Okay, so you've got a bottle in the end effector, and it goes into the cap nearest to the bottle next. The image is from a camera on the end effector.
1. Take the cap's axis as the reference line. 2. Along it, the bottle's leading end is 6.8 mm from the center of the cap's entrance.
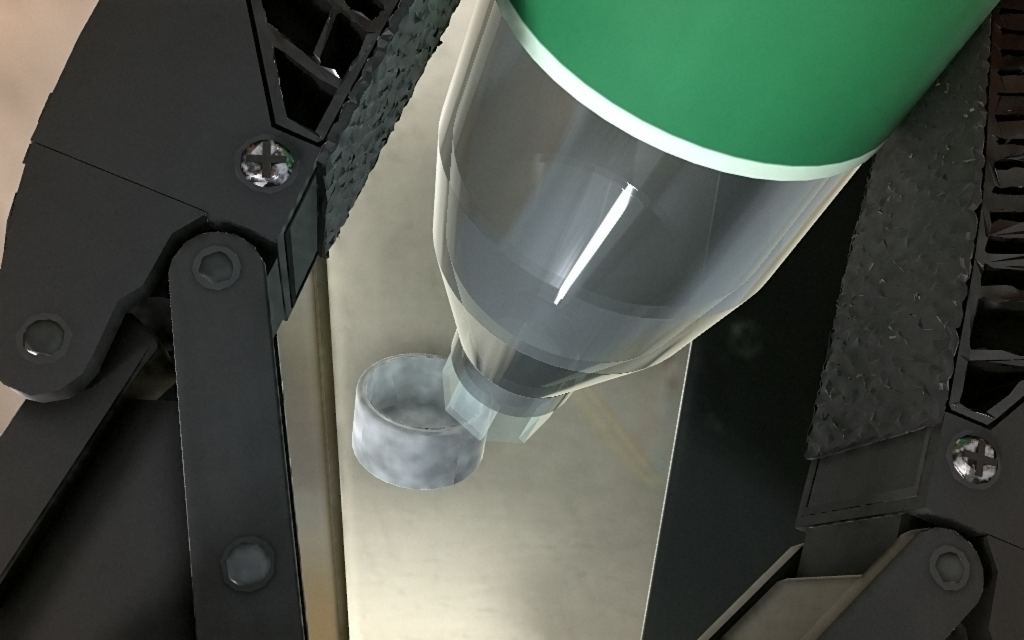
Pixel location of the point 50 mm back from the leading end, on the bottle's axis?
(582, 234)

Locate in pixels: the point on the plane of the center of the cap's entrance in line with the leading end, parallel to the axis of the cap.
(491, 420)

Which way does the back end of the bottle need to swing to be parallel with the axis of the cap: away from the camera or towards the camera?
Away

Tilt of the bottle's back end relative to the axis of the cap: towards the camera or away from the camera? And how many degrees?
Towards, 19°

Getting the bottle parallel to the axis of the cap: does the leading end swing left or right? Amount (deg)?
Right, 10°

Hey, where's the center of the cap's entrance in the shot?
(425, 391)

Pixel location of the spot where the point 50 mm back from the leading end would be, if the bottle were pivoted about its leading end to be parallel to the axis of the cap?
(538, 168)

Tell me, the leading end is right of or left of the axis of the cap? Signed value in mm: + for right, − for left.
+14.5

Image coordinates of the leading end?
(496, 394)

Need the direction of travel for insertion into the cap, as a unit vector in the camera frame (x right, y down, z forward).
[-0.16, 0.83, 0.53]

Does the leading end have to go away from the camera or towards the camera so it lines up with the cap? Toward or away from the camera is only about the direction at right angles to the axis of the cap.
Away

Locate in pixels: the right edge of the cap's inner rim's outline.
(484, 400)
